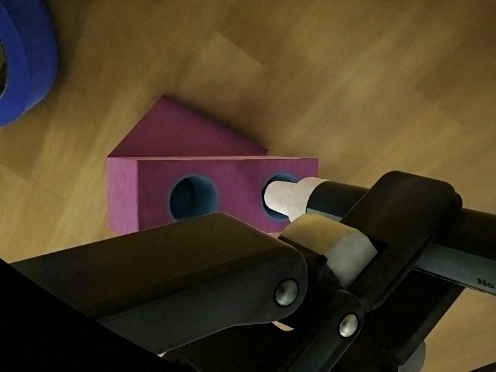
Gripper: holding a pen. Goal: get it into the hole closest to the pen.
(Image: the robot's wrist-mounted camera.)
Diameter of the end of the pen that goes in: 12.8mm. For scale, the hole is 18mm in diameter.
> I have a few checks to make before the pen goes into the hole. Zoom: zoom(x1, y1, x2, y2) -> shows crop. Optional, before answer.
zoom(180, 100, 370, 290)
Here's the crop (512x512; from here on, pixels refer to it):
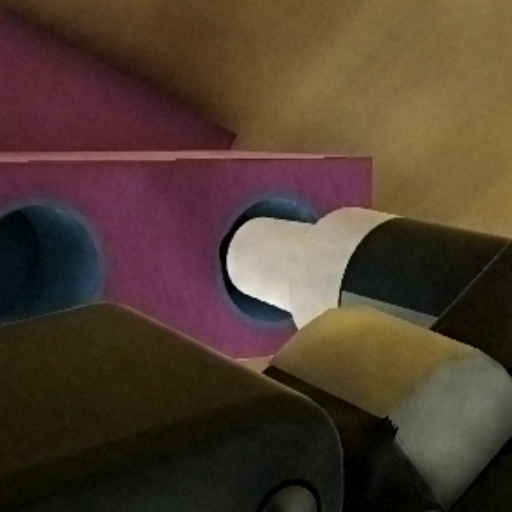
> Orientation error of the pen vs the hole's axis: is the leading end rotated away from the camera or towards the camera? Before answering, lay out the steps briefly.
Leading end at (228, 248)
30 mm back along its center line: (387, 291)
If it were straight, that would be at (362, 271)
The difference has a component of 30.4 px away from the camera
At about 6.78 px/mm, that's 30.4 / 6.78 = 4.5 mm
Its rear end leans asin(4.5 / 30) = 9° that way, so its leading end points towards the camera
Final answer: towards
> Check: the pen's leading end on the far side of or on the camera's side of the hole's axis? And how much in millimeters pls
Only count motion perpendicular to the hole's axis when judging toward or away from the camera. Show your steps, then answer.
Leading end at (228, 248), hole at (275, 260)
Gap along the axis ≈ 6.5 mm
Pushed straight in, it lands at (204, 244)
Its miss has a component of 72.0 px towards the camera
Scale that way ≈ 5.93 px/mm
Offset = 72.0 / 5.93 = 12.1 mm
Final answer: camera's side, 12.1 mm
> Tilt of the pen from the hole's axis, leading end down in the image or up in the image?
up
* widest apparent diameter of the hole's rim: 124 px
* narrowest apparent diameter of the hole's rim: 103 px
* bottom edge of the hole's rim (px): (264, 321)
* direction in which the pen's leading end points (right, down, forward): [-0.60, -0.16, 0.79]
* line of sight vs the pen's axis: 40°
